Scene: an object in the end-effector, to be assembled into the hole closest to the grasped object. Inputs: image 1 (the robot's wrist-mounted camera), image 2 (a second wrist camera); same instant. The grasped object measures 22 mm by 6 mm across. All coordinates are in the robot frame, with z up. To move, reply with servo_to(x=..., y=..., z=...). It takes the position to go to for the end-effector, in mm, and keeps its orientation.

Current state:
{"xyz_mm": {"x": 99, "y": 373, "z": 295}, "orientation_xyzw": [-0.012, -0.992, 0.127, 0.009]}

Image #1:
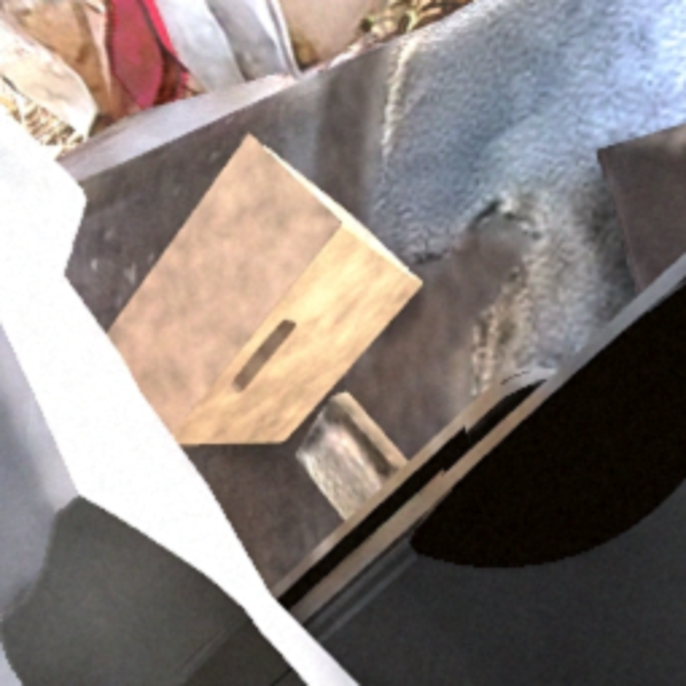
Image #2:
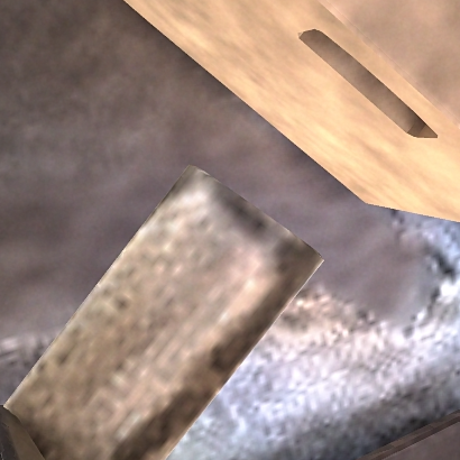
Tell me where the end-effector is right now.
{"x": 99, "y": 373, "z": 295}
